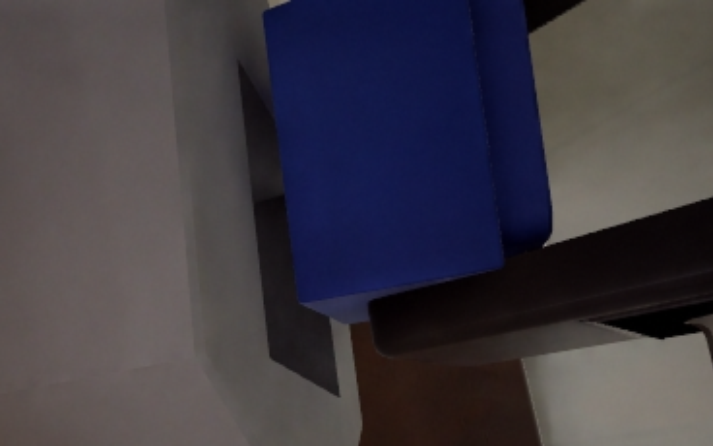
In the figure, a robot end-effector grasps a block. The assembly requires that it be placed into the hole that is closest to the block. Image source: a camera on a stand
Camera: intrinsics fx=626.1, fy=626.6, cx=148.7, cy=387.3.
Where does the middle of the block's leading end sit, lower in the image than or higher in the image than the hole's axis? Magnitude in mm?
Higher, 6.6 mm
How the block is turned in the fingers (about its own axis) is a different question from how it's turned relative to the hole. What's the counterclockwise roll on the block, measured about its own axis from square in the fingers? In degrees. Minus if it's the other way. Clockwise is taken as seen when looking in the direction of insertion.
7
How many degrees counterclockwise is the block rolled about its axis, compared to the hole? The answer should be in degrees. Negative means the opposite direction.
9
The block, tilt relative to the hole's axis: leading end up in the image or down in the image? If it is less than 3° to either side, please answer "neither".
neither
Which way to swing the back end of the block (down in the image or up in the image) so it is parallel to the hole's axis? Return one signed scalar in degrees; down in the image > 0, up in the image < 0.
-2
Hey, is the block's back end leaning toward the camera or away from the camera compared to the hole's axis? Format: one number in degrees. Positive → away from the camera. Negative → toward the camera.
1
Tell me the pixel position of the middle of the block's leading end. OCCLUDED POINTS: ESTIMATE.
(308, 194)
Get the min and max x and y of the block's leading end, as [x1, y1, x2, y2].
[260, 10, 343, 325]
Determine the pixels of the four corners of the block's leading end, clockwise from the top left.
(260, 10), (316, 119), (343, 325), (297, 303)
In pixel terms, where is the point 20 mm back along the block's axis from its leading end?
(484, 150)
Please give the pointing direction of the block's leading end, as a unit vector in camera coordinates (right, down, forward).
[-0.90, 0.12, 0.43]
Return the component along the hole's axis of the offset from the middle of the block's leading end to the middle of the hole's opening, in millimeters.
2.8 mm
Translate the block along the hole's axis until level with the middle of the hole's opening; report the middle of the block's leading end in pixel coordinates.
(287, 200)
